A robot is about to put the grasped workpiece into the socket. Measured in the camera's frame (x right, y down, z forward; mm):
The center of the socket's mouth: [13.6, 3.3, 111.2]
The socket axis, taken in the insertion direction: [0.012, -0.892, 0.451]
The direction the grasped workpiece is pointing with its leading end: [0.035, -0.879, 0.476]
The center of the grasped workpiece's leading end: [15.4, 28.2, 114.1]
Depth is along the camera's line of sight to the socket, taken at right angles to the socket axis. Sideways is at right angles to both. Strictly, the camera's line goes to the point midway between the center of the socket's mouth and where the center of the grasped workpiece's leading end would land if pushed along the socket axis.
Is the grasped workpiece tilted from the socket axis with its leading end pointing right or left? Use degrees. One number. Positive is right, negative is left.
1

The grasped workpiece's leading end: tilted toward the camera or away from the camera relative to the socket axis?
away

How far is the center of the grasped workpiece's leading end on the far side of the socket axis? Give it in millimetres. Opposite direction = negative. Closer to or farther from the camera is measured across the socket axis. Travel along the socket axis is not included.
14
